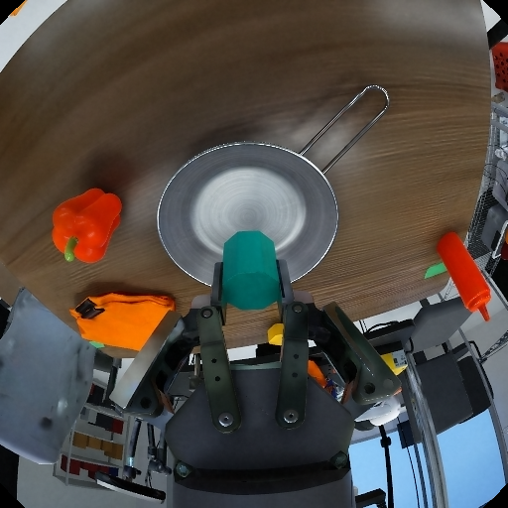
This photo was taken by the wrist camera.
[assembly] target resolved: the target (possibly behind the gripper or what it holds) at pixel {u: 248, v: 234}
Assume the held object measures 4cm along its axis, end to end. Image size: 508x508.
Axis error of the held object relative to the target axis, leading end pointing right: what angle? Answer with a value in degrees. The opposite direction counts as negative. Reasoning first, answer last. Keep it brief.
Leading end at (249, 251)
30 mm back along its center line: (250, 281)
If it were straight, that would be at (250, 281)
The difference has a component of 0.2 px left
At about 1.52 px/mm, that's 0.2 / 1.52 = 0.1 mm
Its tail end leans asin(0.1 / 30) = 0° that way
=> 0
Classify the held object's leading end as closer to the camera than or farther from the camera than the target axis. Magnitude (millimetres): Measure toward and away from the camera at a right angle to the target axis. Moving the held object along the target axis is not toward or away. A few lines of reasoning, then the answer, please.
Leading end at (249, 251), target at (248, 234)
Gap along the axis ≈ 4.9 mm
Pushed straight in, it lands at (249, 246)
Its miss has a component of 12.8 px farther from the camera
Scale that way ≈ 1.04 px/mm
Offset = 12.8 / 1.04 = 12.3 mm
=> 12.3 mm farther
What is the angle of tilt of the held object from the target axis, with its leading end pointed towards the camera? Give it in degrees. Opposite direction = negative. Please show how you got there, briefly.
If it were straight, the held object would be seen about 41° from end-on
It's seen about 41° from end-on
Its tail end leans 41 - 41 = 0°
=> 0
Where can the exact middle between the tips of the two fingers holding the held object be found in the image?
(249, 271)
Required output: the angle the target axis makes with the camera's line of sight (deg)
37
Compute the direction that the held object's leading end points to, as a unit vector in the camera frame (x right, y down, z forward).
[-0.04, -0.67, 0.75]
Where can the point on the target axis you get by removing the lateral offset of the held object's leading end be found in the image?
(248, 238)
